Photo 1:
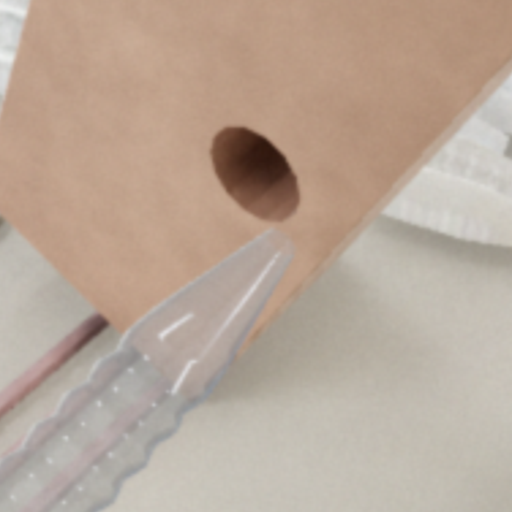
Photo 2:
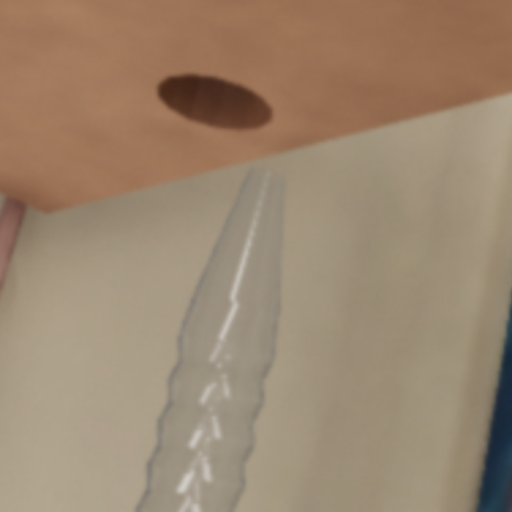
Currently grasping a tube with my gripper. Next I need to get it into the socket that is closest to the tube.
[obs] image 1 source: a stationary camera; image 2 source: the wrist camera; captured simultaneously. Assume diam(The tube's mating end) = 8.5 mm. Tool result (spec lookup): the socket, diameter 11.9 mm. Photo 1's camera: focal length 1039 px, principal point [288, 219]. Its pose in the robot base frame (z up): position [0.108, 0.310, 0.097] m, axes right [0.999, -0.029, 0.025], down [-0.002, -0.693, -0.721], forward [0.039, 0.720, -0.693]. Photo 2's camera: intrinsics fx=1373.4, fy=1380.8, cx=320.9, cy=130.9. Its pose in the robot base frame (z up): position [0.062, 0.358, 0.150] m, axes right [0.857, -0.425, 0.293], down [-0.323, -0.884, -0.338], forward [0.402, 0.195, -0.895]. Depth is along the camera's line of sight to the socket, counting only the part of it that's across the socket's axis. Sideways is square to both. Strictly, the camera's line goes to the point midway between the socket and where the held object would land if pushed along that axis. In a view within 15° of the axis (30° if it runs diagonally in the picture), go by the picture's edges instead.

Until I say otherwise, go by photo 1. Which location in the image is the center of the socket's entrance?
[254, 175]

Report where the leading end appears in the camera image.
[281, 242]

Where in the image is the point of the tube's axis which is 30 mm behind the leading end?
[73, 463]

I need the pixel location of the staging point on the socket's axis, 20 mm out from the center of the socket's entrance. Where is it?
[122, 286]

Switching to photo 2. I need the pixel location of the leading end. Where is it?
[267, 173]

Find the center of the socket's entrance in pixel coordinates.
[214, 103]

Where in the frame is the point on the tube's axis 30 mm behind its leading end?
[196, 476]

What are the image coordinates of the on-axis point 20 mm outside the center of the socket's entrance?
[166, 294]

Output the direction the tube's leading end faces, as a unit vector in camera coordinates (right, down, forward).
[0.21, -0.93, 0.31]

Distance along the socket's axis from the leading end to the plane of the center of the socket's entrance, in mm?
4.8 mm

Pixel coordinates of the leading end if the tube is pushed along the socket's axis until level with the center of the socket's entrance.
[277, 130]

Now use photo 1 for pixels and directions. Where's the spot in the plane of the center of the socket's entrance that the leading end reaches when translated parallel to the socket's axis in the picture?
[309, 216]

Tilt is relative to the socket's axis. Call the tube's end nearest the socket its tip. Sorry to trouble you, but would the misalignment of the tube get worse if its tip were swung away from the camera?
No

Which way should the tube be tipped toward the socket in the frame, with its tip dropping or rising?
dropping

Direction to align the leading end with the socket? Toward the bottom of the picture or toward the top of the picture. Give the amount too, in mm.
up, 7.0 mm

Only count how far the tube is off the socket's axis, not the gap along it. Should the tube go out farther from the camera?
Yes

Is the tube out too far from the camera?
No

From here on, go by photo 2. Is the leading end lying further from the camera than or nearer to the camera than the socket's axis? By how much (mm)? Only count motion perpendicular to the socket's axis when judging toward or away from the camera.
further, 2.9 mm

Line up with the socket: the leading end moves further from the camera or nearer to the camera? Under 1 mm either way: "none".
nearer
